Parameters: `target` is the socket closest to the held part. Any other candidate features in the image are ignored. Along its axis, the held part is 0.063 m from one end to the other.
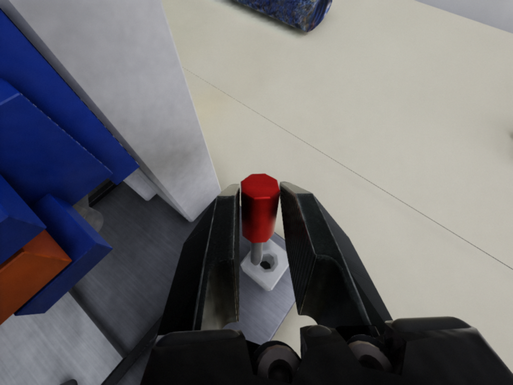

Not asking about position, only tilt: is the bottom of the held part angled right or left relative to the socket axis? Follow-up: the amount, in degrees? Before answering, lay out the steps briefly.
Bottom at x=255, y=263
50 mm back along its center line: x=258, y=206
If it were straight, that would be at x=256, y=247
The difference has a component of 2.6 px right
At about 2.46 px/mm, that's 2.6 / 2.46 = 1.1 mm
Its upper end leans asin(1.1 / 50) = 1° that way, so its bottom points left
Answer: Left, 1°
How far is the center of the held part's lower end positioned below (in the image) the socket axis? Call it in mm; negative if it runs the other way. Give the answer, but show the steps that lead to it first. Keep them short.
Bottom at x=255, y=263, socket at x=267, y=260
Gap along the axis ≈ 2.9 mm
Pushed straight in, it lands at x=255, y=264
Its miss has a component of 3.6 px toward the bottom of the picture
Scale that way ≈ 1.72 px/mm
Offset = 3.6 / 1.72 = 2.1 mm
Answer: 2.1
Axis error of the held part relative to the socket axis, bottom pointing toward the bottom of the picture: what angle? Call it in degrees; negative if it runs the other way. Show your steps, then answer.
Bottom at x=255, y=263
50 mm back along its center line: x=258, y=206
If it were straight, that would be at x=256, y=247
The difference has a component of 42.3 px toward the top of the picture
At about 2.39 px/mm, that's 42.3 / 2.39 = 17.7 mm
Its upper end leans asin(17.7 / 50) = 21° that way, so its bottom points toward the bottom of the picture
Answer: 21
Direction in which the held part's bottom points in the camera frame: [-0.03, 0.72, 0.69]
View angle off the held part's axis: 28°
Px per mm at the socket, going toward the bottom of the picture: 1.7
